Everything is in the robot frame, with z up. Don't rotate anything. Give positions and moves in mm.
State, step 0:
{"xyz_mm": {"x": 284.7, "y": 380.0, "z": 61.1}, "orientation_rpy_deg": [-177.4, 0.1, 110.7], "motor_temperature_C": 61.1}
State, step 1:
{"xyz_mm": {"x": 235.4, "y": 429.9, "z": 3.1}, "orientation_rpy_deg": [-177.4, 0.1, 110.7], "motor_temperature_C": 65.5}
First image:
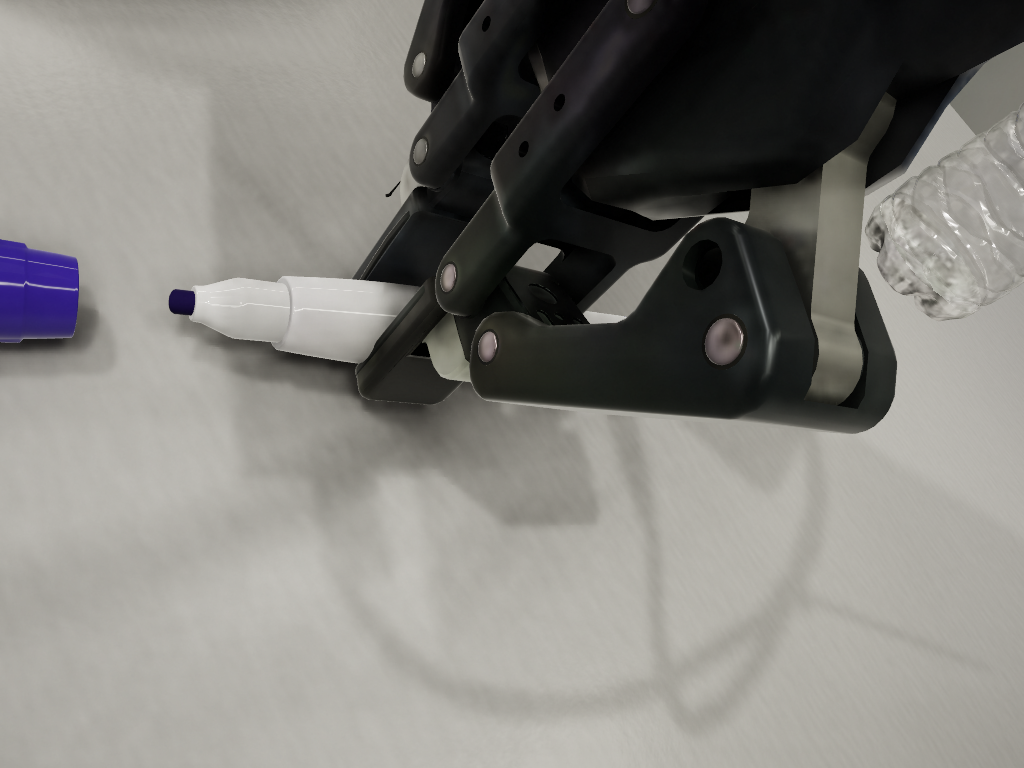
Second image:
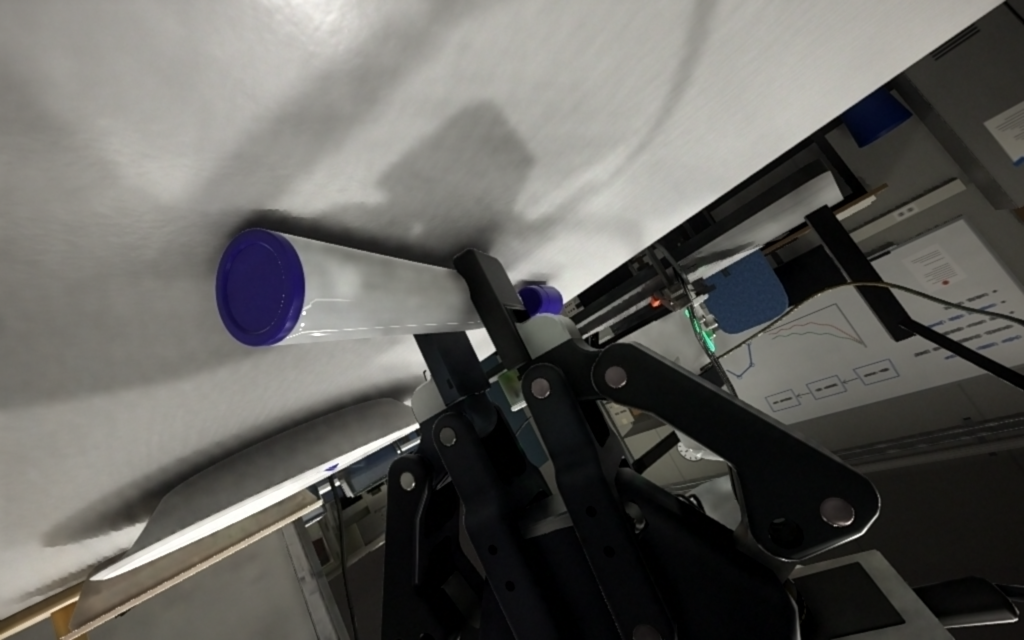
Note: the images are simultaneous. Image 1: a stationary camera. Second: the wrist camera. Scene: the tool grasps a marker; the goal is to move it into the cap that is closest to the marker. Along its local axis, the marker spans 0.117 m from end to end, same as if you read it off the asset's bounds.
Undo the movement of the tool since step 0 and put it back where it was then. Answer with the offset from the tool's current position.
{"x": 49.3, "y": -49.9, "z": 58.0}
